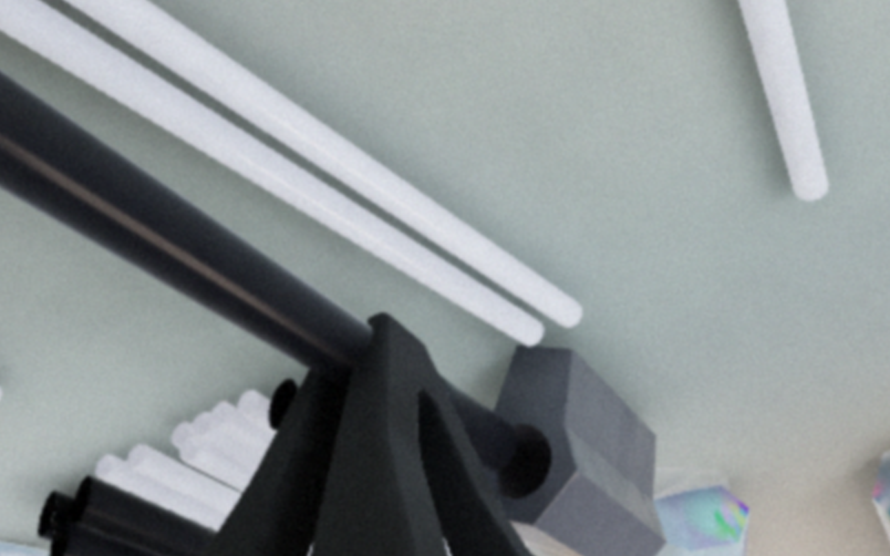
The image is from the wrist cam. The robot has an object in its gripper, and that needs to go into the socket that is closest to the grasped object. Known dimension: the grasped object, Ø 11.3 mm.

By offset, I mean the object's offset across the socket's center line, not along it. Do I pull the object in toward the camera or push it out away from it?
Pull it in toward the camera, 6.1 mm.
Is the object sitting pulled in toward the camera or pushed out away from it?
Pushed out away from the camera, 6.1 mm.
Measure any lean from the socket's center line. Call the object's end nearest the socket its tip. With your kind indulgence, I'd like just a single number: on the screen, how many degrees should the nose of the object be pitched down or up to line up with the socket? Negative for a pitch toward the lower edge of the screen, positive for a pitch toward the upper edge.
-1.7°
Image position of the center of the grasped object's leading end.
(493, 444)
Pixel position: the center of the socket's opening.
(517, 460)
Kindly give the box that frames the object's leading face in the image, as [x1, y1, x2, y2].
[470, 418, 517, 471]
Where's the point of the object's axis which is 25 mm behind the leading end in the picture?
(433, 406)
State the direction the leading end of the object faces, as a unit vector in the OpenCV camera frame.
[0.51, 0.51, 0.69]
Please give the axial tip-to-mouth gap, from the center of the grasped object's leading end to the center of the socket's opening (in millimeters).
1.2
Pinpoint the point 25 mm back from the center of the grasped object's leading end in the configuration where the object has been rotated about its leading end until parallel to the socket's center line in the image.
(435, 403)
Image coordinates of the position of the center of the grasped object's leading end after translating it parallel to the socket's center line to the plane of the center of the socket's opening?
(496, 446)
